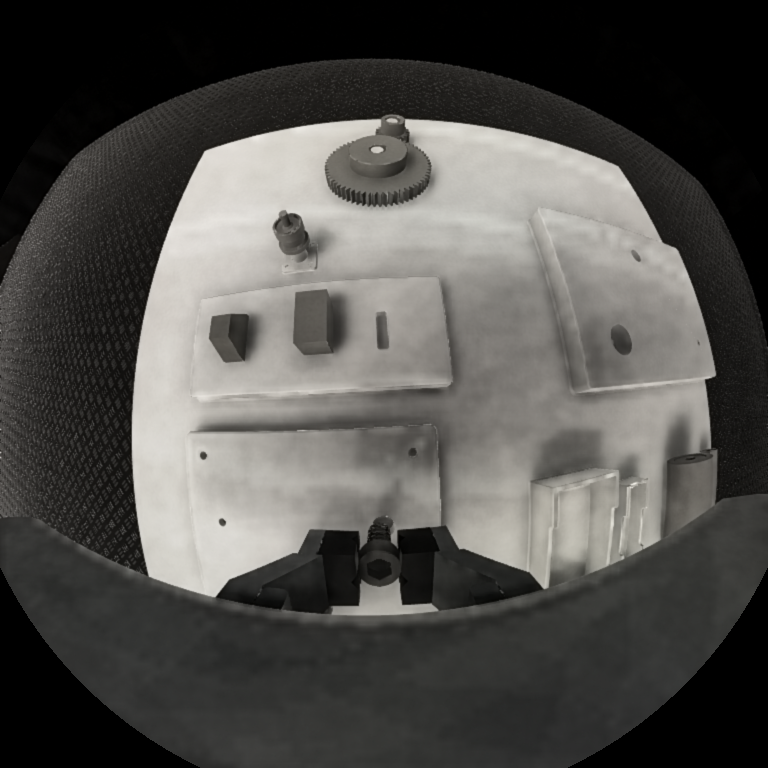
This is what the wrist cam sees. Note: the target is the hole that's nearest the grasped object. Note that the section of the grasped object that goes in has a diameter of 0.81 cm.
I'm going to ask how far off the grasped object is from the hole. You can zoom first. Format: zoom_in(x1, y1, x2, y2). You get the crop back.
zoom_in(330, 480, 430, 580)
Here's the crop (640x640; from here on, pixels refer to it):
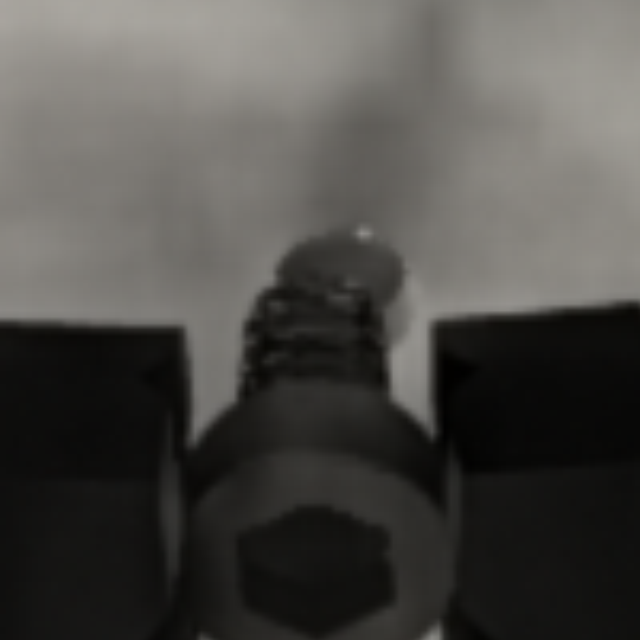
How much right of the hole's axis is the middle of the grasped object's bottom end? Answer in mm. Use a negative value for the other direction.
-1.7
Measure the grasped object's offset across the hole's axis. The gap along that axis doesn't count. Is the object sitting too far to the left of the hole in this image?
Yes
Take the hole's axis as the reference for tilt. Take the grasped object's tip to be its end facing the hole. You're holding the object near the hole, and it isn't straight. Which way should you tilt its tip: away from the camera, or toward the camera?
away
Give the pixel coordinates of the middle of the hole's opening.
[342, 301]
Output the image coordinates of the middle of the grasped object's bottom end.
[314, 331]
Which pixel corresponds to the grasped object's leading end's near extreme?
[314, 267]
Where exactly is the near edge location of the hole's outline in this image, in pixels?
[342, 233]
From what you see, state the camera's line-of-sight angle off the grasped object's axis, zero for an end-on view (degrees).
23°
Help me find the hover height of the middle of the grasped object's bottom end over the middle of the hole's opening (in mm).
6.4 mm
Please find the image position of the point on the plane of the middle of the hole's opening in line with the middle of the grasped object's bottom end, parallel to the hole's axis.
[314, 299]
